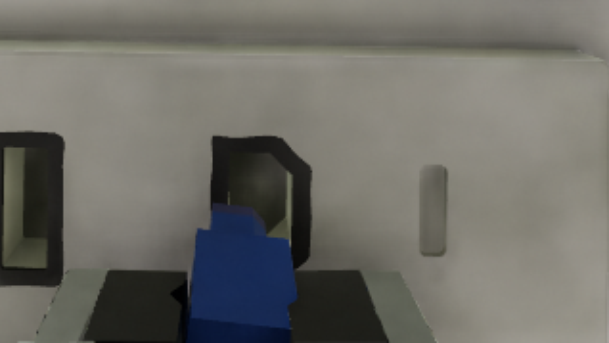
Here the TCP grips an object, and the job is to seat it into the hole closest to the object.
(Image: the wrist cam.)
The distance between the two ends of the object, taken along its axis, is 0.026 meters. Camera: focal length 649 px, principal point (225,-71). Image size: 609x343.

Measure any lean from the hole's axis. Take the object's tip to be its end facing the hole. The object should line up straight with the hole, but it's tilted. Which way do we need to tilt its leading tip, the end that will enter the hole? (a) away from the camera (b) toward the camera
a
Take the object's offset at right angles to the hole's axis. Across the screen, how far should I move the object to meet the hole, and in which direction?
4.4 mm to the right
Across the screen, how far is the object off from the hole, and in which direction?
4.4 mm to the left
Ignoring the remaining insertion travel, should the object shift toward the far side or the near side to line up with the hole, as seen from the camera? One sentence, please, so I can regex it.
It should shift toward the near side.
